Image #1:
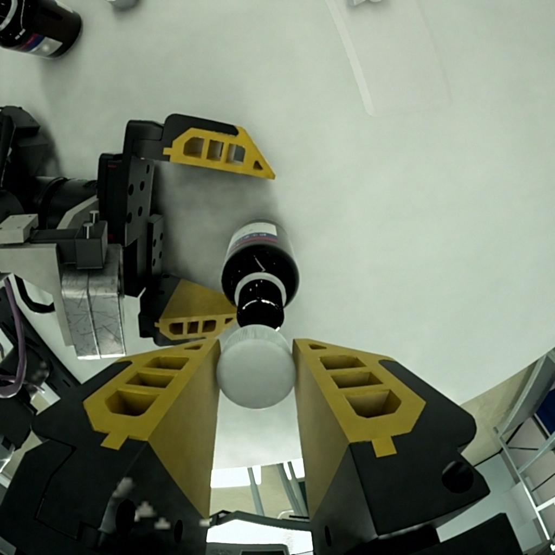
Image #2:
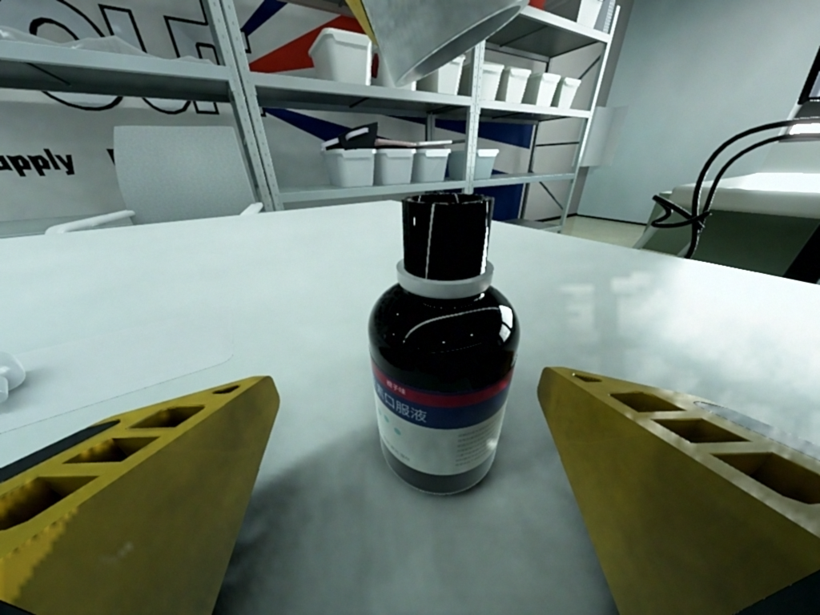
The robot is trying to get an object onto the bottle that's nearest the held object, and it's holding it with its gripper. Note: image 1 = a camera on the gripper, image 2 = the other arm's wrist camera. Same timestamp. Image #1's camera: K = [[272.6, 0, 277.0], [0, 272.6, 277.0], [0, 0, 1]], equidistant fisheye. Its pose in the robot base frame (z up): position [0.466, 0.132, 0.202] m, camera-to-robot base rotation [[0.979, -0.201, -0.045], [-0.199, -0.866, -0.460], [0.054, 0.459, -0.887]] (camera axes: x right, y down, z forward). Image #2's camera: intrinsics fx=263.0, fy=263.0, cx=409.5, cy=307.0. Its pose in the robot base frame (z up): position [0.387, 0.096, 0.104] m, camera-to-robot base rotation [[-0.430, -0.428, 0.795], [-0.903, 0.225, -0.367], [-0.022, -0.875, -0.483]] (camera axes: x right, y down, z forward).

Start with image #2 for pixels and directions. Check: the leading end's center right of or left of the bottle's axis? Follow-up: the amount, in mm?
1 mm right
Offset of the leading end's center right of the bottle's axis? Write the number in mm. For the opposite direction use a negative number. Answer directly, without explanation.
1
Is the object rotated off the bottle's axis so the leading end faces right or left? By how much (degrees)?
23° right
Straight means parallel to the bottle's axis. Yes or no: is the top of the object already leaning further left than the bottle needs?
yes
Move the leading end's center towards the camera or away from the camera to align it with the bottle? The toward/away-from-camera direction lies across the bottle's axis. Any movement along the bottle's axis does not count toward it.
away
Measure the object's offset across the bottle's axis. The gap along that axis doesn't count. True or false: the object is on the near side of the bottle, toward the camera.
True
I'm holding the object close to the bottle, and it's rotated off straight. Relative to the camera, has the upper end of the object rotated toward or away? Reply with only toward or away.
toward
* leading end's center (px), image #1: (256,357)
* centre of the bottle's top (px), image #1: (260,317)
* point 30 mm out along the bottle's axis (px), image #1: (260,361)
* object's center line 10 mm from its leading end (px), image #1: (256,366)
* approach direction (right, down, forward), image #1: [-0.05, -0.46, 0.89]
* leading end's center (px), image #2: (456,49)
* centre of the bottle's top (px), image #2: (446,198)
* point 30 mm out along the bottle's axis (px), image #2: (453,36)
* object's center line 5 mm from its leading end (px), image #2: (447,16)
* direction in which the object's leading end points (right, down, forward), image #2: [0.42, 0.75, 0.51]
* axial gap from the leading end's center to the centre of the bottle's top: 28 mm
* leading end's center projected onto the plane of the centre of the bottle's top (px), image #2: (449,198)
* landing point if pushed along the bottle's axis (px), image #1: (257,317)
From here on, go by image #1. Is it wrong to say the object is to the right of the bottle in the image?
Yes
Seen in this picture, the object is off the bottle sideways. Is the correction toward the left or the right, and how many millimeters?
Toward the right, 2 mm
